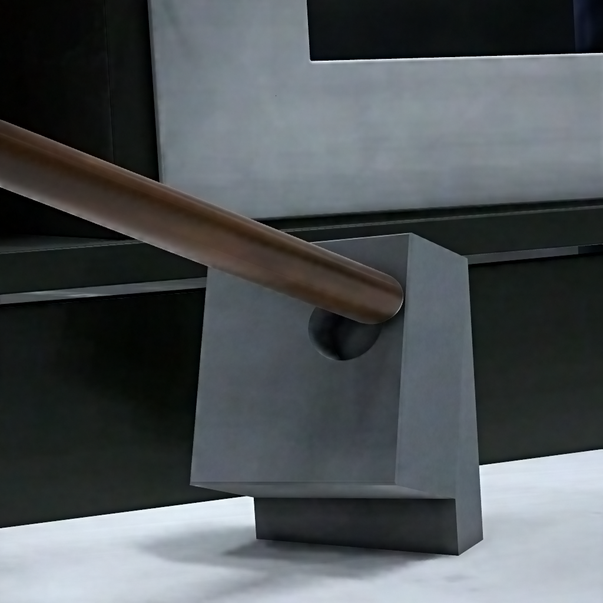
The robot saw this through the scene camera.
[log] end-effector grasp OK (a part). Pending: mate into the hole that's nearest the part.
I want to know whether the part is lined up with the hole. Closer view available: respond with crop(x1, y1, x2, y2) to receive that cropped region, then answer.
crop(250, 170, 570, 490)
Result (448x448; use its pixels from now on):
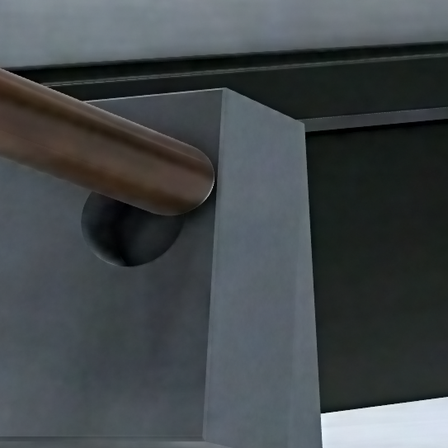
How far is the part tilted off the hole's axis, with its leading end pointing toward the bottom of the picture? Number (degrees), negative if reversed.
-0.3
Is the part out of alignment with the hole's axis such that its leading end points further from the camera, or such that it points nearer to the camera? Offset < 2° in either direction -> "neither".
neither
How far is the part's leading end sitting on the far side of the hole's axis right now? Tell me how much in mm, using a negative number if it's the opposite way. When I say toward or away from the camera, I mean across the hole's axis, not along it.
-7.7
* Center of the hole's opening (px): (131, 217)
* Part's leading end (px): (179, 182)
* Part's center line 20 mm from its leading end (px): (116, 158)
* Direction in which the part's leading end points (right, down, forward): [0.55, 0.20, 0.81]
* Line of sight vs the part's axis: 33.5°
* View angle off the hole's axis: 35.3°
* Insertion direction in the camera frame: [0.56, 0.21, 0.80]
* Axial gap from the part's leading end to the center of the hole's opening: 1.4 mm
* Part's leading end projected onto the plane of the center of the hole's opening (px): (183, 183)
